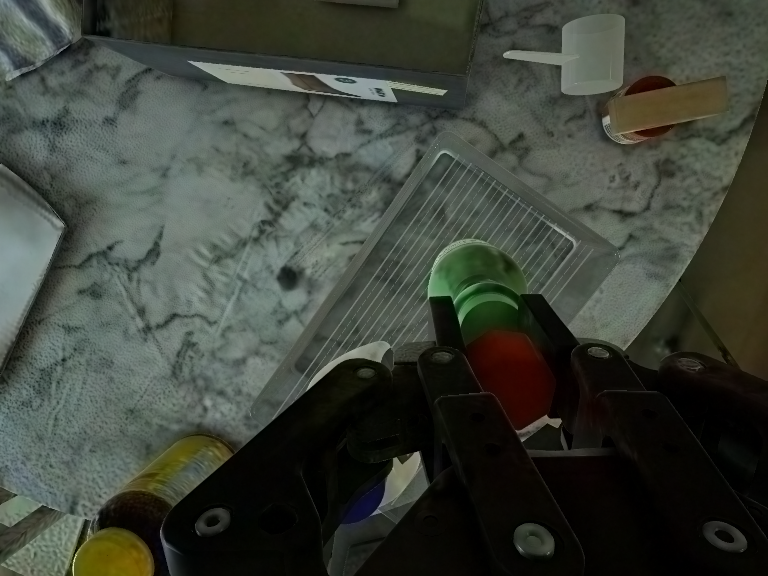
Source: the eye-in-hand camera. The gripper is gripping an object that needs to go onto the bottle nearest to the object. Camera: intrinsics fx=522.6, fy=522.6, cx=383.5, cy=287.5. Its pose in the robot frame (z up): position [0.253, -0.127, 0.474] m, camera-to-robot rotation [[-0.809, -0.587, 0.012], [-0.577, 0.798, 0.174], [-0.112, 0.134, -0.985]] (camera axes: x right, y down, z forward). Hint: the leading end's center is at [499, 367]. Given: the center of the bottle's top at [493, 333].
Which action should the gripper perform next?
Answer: Tilt the object's rear end 7 degrees left and 15 degrees up in the image, pivoting on its leading end. Move the object 0.6 mm right and 4.0 mm up in the image. Then push it straight on.

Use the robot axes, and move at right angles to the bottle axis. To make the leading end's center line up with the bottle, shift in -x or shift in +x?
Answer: +x

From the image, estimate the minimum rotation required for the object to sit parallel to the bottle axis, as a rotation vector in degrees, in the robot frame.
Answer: [9, 14, 0]

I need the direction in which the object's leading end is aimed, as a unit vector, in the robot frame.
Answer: [0.25, -0.15, -0.96]
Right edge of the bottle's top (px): [528, 334]
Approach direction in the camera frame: [0.11, -0.13, 0.98]
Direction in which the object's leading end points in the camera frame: [-0.01, -0.39, 0.92]
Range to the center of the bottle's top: 17.4 cm

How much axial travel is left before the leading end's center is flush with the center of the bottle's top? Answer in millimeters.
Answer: Hard to tell from nearly end-on: about 19 to 38 mm. A look from the side would settle it.
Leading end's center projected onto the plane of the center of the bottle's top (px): [491, 345]
